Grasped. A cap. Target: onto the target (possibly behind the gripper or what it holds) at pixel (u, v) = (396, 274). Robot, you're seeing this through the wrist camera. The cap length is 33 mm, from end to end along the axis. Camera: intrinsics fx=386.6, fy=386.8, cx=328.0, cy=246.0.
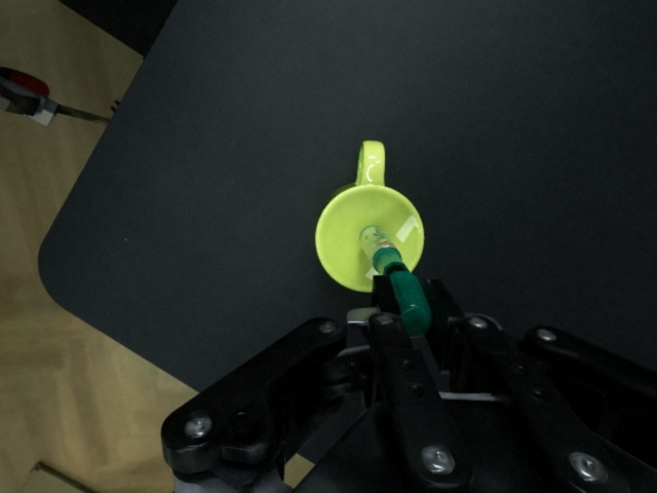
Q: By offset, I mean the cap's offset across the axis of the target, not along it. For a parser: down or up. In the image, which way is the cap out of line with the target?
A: down
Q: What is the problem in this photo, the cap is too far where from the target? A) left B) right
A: B
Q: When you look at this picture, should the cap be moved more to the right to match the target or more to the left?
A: left
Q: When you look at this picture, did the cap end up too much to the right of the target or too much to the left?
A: right
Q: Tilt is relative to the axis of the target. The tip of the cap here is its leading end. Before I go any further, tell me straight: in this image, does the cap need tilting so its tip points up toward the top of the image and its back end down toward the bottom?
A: No
